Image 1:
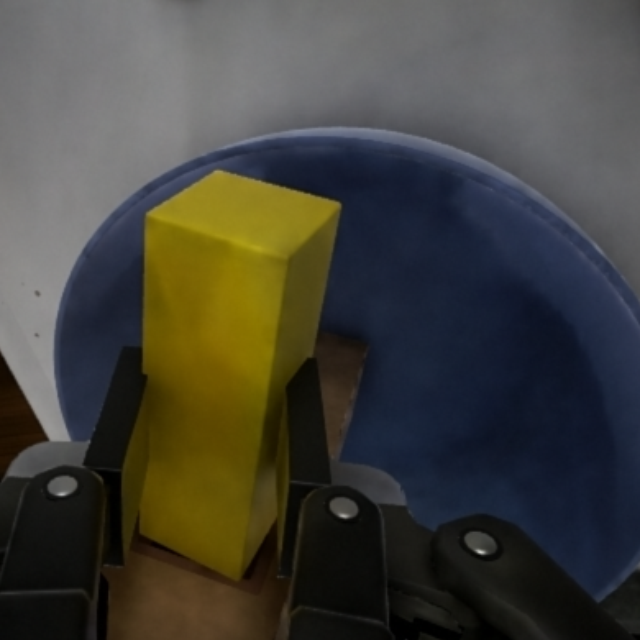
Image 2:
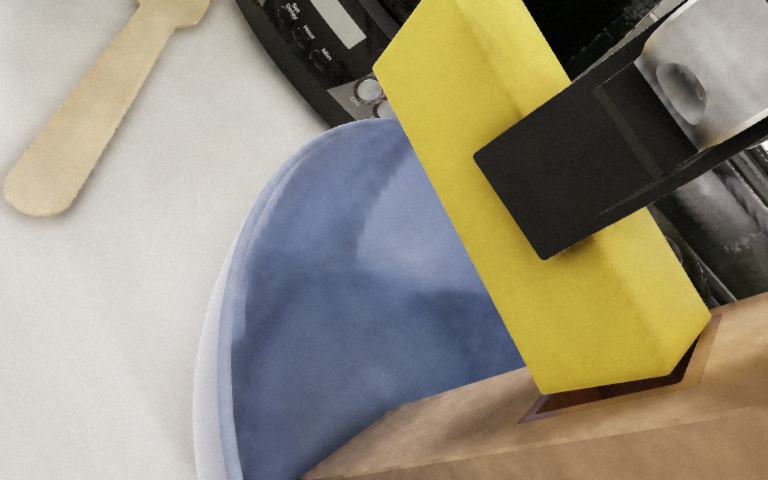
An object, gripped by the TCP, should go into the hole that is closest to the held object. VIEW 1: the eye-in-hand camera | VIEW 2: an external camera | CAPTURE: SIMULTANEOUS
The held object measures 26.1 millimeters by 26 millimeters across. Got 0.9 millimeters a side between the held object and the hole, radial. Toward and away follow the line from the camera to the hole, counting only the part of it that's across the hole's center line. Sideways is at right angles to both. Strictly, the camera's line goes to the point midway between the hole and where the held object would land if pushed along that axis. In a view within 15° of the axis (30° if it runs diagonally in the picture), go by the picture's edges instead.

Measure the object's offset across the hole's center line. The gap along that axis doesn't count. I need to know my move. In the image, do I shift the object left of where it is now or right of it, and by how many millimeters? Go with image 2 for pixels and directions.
Left of it, 1.9 mm
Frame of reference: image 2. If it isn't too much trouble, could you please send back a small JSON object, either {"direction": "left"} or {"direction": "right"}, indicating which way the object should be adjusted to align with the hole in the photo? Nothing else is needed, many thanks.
{"direction": "left"}
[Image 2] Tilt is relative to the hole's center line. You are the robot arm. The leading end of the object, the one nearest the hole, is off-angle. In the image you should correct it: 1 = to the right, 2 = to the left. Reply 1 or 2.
1
